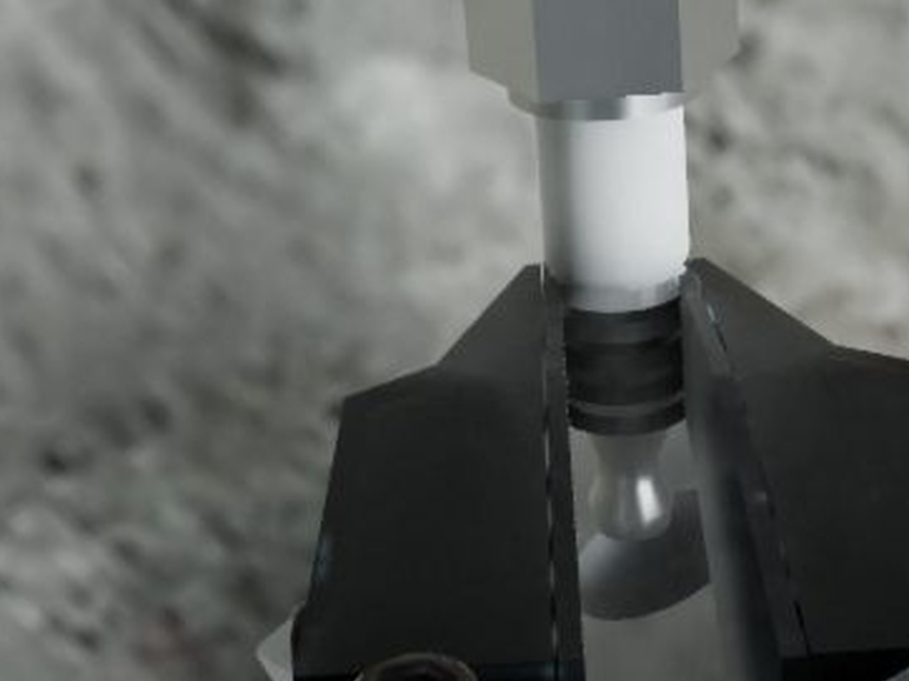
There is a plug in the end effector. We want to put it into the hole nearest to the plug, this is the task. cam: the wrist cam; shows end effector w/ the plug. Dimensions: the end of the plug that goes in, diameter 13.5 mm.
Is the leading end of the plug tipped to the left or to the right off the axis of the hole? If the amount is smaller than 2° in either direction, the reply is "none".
Left
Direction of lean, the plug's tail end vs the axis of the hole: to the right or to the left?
Right
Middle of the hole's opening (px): (656, 552)
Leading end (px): (632, 521)
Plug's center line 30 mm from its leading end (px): (609, 143)
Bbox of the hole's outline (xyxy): [566, 489, 748, 620]
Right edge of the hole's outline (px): (744, 505)
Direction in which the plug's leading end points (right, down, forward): [0.07, 0.94, 0.33]
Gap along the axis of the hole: 3.6 mm
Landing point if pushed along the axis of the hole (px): (652, 558)
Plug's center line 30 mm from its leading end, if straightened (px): (456, 181)
